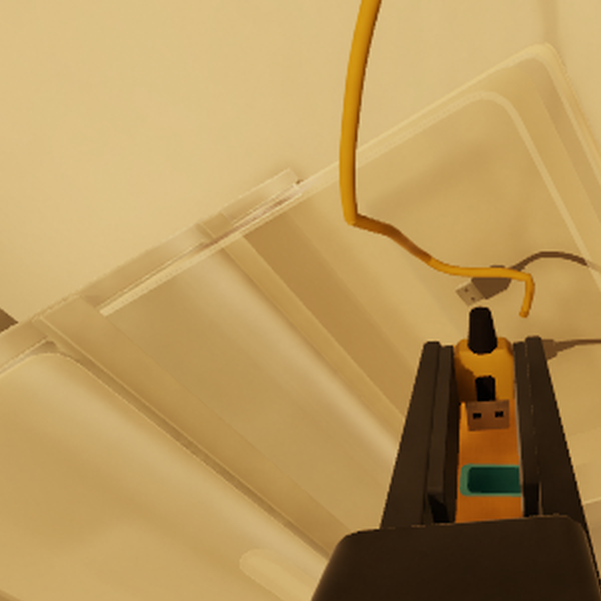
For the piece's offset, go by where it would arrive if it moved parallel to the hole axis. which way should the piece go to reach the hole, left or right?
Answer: right
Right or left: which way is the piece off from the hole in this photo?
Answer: It's off to the left.
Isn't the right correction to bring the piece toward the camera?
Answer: Yes
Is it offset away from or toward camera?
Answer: Away
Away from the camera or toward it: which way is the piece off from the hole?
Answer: away
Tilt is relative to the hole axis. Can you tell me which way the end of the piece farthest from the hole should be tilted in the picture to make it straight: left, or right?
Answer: Right
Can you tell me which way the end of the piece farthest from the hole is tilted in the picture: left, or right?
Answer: Left
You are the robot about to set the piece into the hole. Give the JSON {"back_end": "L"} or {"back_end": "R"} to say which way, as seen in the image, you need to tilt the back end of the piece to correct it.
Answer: {"back_end": "R"}
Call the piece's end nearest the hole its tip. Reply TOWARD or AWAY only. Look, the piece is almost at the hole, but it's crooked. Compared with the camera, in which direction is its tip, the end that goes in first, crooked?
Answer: AWAY
